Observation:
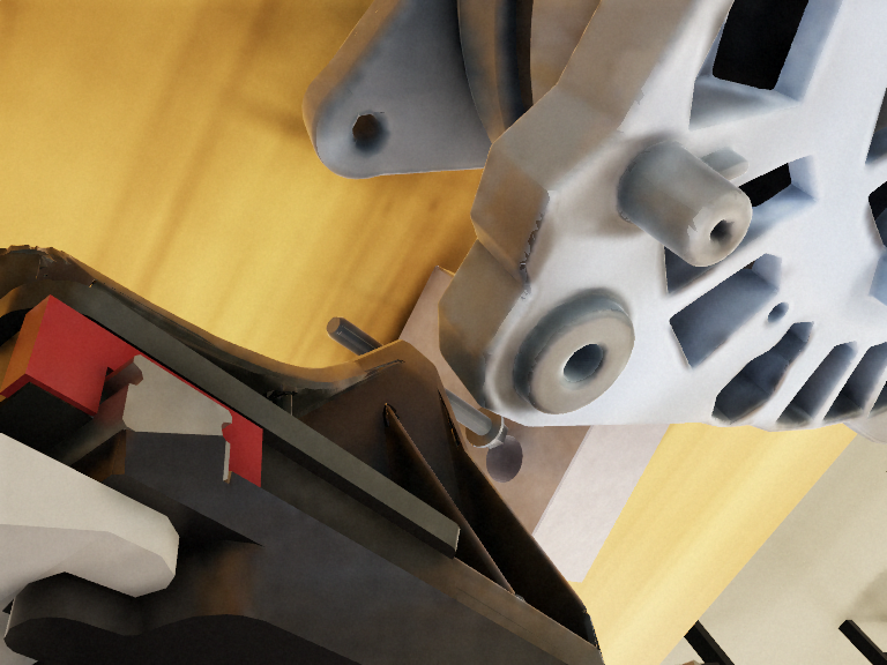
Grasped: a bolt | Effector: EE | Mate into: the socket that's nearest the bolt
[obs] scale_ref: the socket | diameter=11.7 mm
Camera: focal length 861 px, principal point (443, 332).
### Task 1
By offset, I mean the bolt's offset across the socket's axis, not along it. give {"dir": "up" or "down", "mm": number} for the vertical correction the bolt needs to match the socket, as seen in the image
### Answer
{"dir": "down", "mm": 5.1}

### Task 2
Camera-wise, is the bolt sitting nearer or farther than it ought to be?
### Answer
farther

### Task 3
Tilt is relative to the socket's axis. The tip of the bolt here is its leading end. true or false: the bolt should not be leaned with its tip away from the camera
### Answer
true

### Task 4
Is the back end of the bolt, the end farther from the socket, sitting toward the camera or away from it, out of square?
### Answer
Toward the camera

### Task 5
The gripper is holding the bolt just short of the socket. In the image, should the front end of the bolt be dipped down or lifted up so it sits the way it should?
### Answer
up

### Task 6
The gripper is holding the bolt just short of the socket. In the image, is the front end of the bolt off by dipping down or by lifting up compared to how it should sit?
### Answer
down

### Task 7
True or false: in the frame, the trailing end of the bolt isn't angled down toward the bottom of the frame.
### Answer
True
